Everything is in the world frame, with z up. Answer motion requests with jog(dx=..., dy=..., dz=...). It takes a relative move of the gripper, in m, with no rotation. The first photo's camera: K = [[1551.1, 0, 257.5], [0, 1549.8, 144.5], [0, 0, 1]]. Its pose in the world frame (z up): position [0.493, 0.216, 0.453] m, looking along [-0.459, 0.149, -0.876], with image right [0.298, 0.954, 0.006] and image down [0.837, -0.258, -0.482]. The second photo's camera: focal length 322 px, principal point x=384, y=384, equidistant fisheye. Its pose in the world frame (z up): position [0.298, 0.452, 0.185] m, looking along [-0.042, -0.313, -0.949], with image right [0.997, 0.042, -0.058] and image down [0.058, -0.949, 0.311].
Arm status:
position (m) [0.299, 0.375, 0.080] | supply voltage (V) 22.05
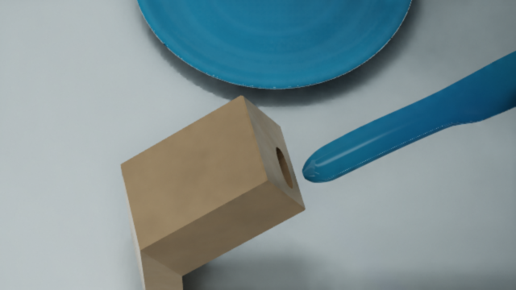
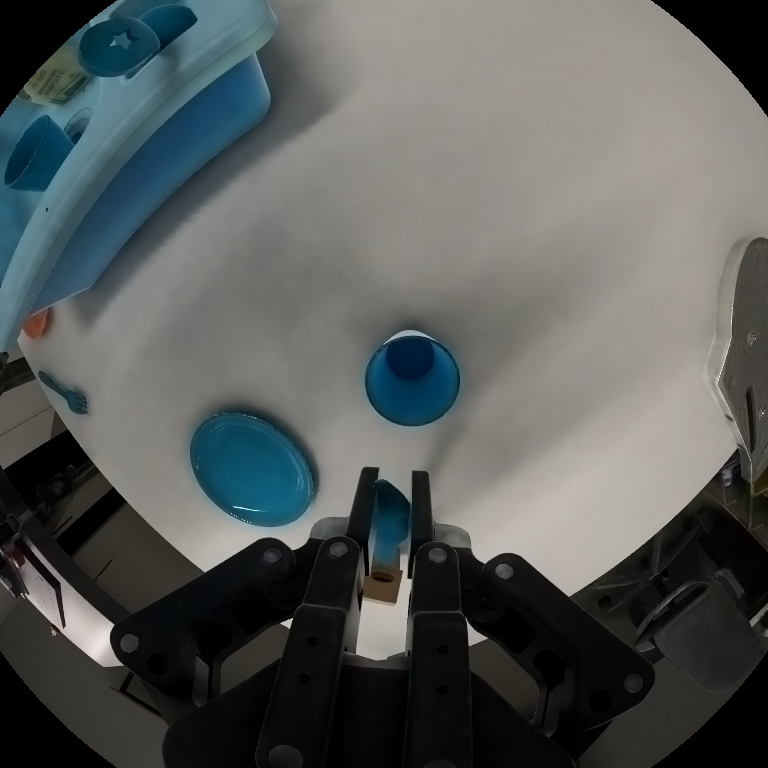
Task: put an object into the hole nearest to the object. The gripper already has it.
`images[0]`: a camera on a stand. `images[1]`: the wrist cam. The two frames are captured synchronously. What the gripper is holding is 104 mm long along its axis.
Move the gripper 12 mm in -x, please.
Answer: jog(dx=-0.012, dy=0.000, dz=0.000)

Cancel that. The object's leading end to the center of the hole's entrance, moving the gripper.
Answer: jog(dx=-0.001, dy=-0.006, dz=0.007)
